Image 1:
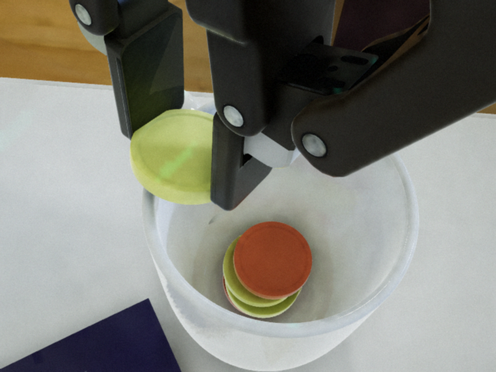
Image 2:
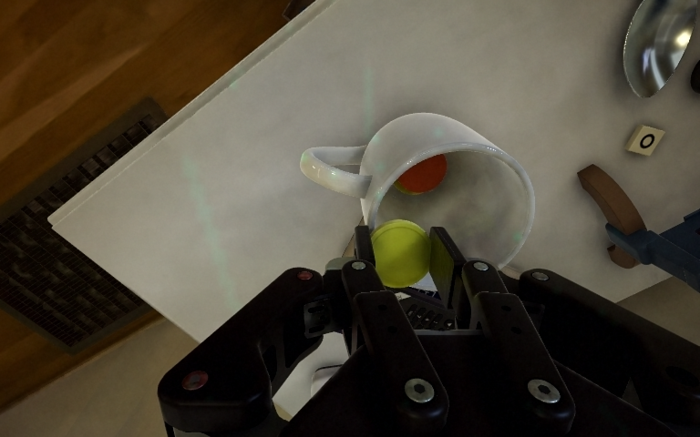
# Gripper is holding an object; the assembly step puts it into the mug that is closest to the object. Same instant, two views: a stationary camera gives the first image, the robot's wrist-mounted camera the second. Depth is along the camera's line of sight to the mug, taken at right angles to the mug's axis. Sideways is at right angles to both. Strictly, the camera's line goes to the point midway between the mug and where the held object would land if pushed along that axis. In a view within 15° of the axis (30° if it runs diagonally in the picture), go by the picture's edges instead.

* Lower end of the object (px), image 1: (187, 161)
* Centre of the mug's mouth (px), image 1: (281, 195)
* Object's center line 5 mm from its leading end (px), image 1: (189, 149)
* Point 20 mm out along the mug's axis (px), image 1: (289, 160)
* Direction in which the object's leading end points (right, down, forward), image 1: [-0.18, 0.63, 0.75]
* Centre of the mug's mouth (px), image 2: (451, 225)
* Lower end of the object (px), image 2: (397, 252)
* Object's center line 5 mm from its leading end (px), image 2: (399, 255)
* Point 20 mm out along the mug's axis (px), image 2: (465, 247)
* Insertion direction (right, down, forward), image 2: [-0.06, -0.46, 0.88]
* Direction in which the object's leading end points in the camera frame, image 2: [-0.04, -0.23, 0.97]
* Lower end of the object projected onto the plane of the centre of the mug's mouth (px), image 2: (395, 246)
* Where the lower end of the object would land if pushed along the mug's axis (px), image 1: (188, 170)
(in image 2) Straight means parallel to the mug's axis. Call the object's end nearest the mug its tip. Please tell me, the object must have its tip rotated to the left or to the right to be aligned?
To the right.
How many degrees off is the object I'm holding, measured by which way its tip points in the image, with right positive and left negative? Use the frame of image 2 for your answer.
-5°
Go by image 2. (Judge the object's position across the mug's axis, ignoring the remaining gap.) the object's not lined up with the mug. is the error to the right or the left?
to the left
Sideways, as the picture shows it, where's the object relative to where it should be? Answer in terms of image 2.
Too far left
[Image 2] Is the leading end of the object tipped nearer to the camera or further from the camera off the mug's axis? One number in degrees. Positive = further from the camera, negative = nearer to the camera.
13
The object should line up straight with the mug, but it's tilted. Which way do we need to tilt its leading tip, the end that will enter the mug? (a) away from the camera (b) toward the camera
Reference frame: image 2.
b
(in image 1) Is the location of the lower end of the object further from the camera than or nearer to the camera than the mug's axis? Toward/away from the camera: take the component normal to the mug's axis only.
Further
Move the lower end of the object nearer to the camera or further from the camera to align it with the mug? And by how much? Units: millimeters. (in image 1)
Nearer, 6.9 mm
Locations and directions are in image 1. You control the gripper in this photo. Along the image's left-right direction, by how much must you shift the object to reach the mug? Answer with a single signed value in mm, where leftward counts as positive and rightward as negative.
-28.1 mm
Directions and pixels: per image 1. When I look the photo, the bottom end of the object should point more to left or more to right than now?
right
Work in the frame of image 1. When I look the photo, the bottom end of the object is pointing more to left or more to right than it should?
left
